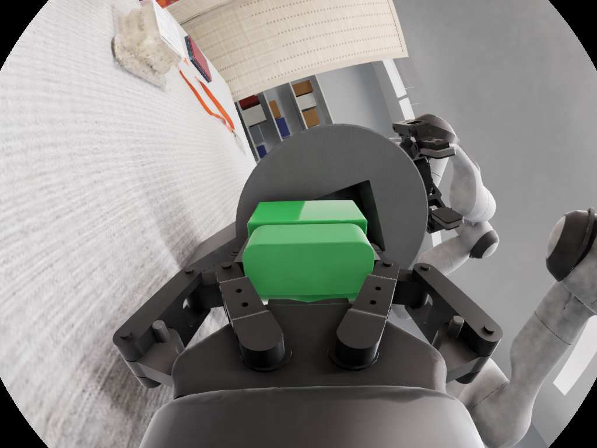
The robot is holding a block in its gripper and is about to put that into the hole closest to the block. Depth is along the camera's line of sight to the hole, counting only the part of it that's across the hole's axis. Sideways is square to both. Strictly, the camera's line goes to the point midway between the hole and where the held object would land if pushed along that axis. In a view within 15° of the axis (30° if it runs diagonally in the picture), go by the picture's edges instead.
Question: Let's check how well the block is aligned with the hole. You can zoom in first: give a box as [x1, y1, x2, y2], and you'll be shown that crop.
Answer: [170, 130, 430, 390]
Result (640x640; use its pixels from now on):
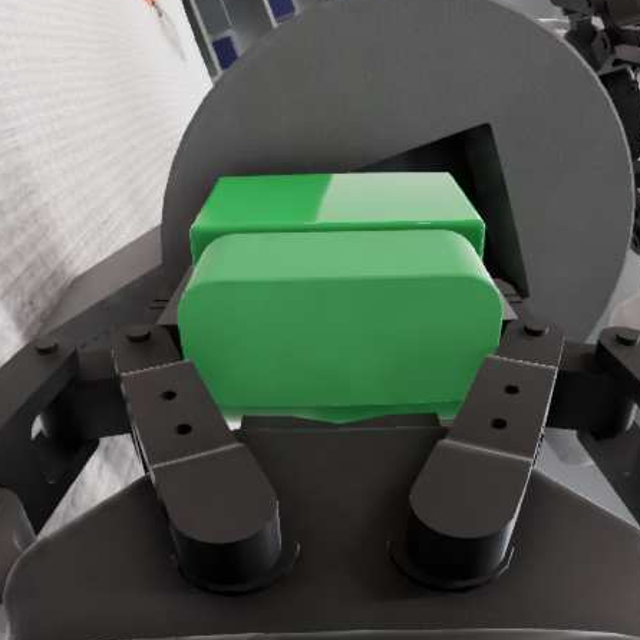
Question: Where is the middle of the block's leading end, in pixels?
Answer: (336, 280)
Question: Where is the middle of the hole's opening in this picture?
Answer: (422, 250)
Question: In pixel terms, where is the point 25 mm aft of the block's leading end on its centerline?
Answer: (338, 325)
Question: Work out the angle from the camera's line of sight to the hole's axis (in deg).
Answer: 27
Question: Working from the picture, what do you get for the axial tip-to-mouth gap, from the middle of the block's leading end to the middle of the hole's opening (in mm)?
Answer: 15
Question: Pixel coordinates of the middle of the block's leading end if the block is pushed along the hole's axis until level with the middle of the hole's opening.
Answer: (330, 260)
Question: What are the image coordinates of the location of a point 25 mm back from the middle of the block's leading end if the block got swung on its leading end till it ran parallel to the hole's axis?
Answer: (349, 322)
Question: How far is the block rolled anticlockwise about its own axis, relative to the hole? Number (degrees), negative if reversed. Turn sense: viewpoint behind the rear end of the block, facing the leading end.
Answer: -18
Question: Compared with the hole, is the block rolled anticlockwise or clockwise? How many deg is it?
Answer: 18 degrees clockwise
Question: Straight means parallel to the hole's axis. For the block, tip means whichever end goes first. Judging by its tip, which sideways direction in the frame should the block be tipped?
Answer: Left
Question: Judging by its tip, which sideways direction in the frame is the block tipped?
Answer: Right
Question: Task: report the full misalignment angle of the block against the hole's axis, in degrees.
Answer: 7
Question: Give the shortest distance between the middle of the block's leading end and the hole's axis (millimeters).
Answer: 29
